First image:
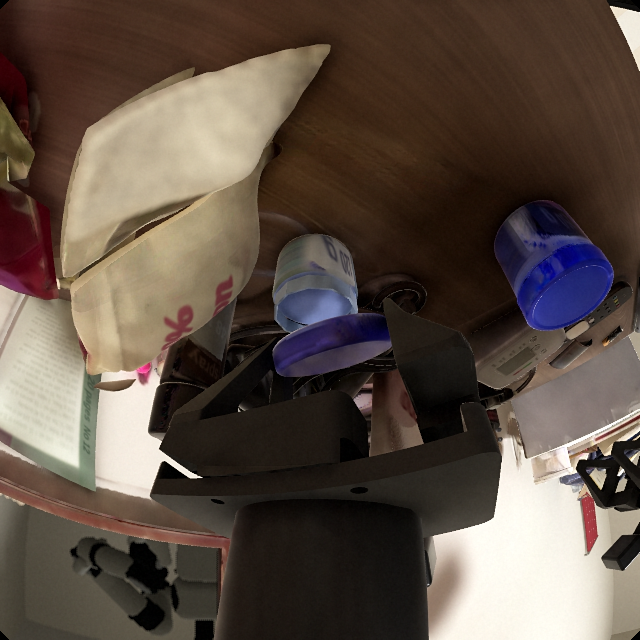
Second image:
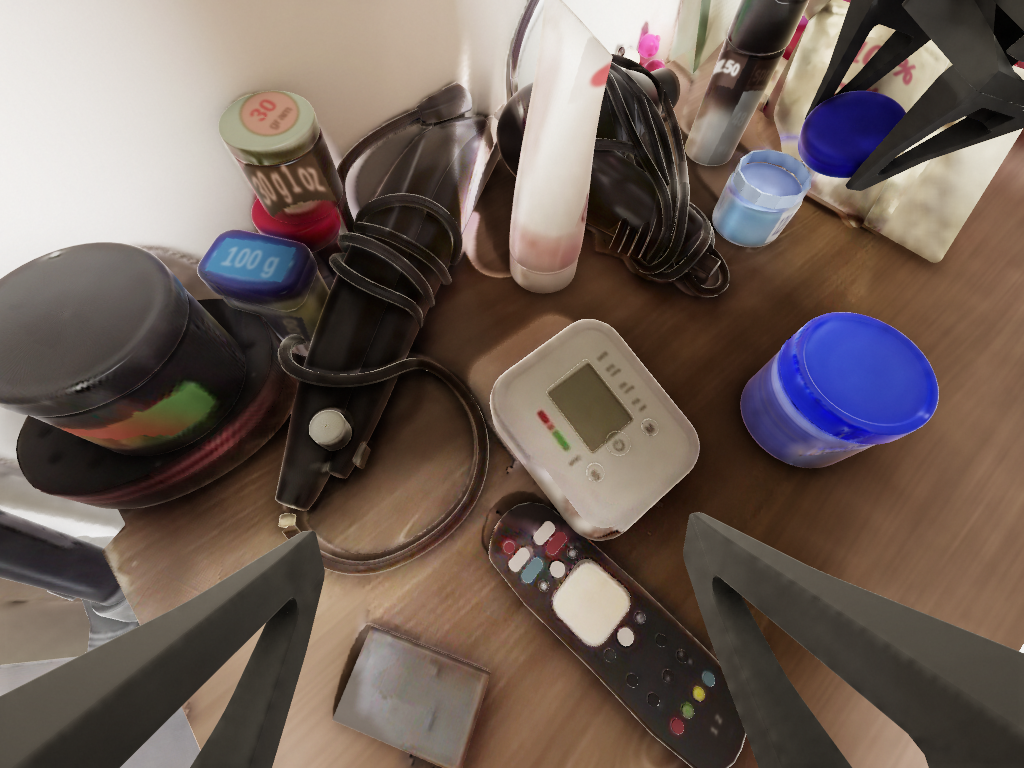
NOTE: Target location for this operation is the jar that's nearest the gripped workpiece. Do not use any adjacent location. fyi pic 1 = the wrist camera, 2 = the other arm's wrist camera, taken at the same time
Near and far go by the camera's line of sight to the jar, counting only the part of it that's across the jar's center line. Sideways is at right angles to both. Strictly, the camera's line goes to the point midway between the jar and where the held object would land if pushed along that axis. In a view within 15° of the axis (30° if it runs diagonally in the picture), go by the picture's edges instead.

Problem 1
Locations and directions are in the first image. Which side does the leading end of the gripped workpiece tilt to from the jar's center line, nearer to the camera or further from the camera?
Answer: Nearer
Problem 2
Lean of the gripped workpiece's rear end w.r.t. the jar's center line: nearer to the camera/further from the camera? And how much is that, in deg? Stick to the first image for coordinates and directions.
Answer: Further, 18°
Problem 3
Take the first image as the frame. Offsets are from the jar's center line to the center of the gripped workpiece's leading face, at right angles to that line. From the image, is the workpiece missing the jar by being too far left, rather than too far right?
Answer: No
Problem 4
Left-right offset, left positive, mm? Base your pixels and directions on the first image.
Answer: -8.8 mm
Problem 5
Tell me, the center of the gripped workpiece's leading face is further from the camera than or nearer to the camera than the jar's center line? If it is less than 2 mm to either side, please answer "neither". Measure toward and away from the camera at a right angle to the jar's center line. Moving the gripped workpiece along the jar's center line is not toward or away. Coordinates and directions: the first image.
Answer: Nearer
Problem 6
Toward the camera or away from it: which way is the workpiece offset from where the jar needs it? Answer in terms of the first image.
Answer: Toward
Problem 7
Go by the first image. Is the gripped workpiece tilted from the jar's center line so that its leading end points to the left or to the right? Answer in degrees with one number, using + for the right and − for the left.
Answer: -13
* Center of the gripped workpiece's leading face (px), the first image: (331,335)
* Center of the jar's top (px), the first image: (315,315)
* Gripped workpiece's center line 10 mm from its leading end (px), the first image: (336,354)
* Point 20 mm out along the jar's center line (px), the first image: (315,342)
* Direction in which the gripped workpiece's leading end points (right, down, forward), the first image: [-0.23, -0.92, 0.32]
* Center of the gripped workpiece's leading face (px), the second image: (848,142)
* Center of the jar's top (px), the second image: (775,172)
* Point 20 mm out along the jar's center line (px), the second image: (789,148)
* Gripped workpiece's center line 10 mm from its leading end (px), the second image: (853,130)
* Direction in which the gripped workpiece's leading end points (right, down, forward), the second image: [0.33, 0.30, 0.90]
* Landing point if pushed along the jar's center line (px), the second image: (816,187)
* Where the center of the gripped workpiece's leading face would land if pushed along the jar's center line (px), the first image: (329,283)
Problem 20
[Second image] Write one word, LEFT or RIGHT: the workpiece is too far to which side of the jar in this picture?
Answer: RIGHT
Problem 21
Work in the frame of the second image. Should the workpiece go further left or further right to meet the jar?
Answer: left
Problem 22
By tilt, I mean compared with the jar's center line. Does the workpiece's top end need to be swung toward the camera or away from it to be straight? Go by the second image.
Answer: The top end needs to be swung away from the camera.
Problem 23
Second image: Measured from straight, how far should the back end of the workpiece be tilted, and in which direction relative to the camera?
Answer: 19°, away from the camera
